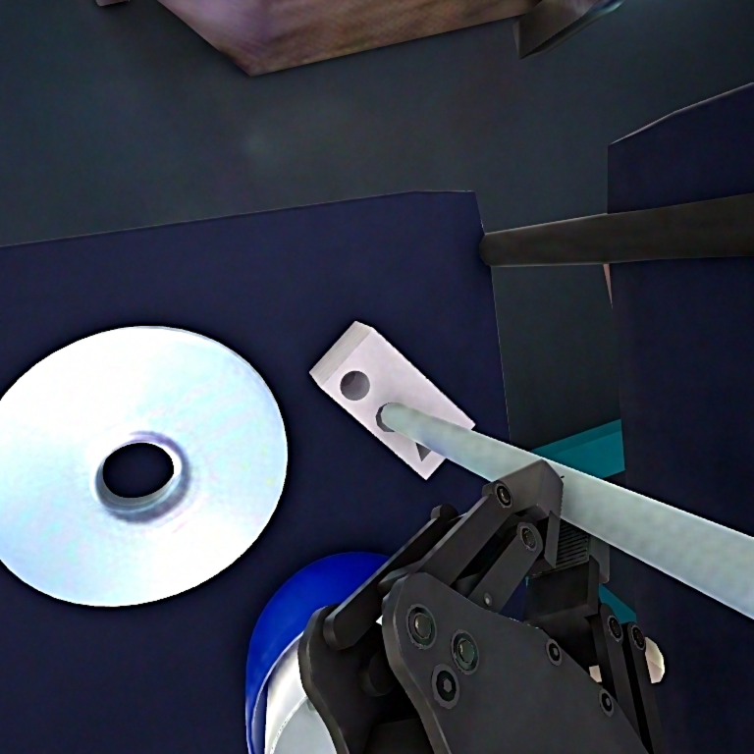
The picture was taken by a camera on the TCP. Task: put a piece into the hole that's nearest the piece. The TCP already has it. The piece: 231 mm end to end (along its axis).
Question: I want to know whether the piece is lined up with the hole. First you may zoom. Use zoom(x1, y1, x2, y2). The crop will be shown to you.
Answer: zoom(350, 370, 450, 470)
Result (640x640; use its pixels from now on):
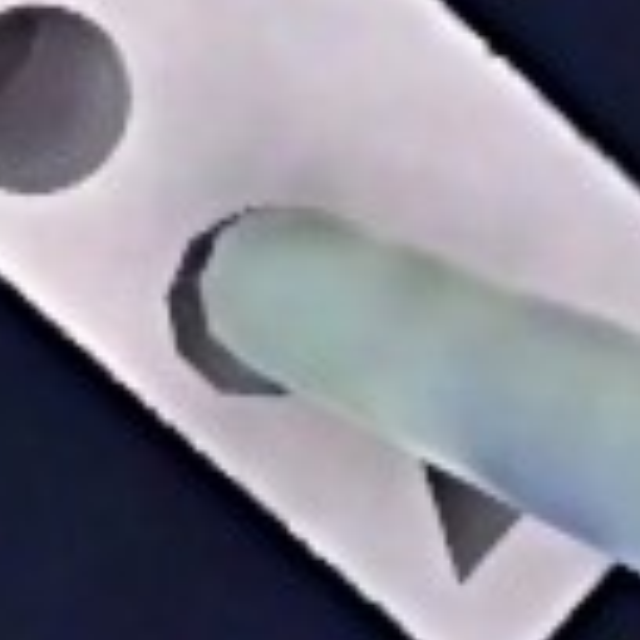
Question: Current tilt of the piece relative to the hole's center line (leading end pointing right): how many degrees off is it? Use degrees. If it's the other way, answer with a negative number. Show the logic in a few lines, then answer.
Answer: Leading end at [281, 286]
50 mm back along its center line: [525, 397]
If it were straight, that would be at [468, 456]
The difference has a component of 57.7 px right
At about 15.2 px/mm, that's 57.7 / 15.2 = 3.8 mm
Its rear end leans asin(3.8 / 50) = 4° that way, so its leading end points left
=> -4
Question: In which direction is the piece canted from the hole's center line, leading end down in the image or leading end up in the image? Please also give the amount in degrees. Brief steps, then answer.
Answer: Leading end at [281, 286]
50 mm back along its center line: [525, 397]
If it were straight, that would be at [468, 456]
The difference has a component of 55.2 px up in the image
At about 15.36 px/mm, that's 55.2 / 15.36 = 3.6 mm
Its rear end leans asin(3.6 / 50) = 4° that way, so its leading end points down in the image
=> 4° down
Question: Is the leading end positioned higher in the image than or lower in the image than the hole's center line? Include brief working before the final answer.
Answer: Leading end at [281, 286], hole at [262, 302]
Gap along the axis ≈ 6.7 mm
Pushed straight in, it lands at [260, 268]
Its miss has a component of 34.5 px up in the image
Scale that way ≈ 12.72 px/mm
Offset = 34.5 / 12.72 = 2.7 mm
=> higher
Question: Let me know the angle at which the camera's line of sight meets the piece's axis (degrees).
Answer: 20
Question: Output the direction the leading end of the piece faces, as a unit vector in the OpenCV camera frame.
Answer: [-0.29, -0.08, 0.95]
